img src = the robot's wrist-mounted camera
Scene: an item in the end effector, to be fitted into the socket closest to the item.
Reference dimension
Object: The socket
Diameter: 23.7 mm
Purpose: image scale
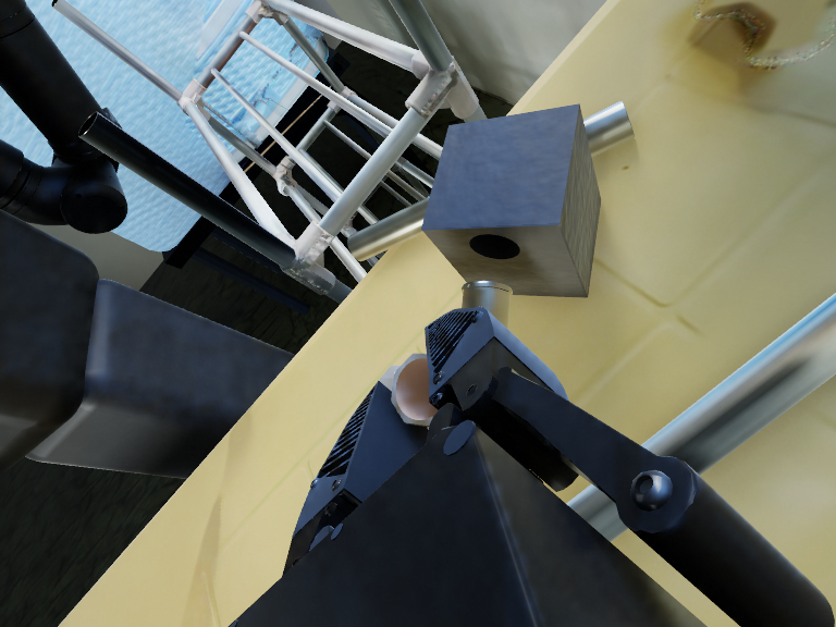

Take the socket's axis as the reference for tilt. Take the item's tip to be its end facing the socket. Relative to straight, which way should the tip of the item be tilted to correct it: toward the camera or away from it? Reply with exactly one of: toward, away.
away
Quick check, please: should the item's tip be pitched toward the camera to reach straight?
No
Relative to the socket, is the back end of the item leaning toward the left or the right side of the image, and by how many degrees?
Toward the right side, 6.7 degrees
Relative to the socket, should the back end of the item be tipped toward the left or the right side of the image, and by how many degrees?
Toward the left side, 6.7 degrees
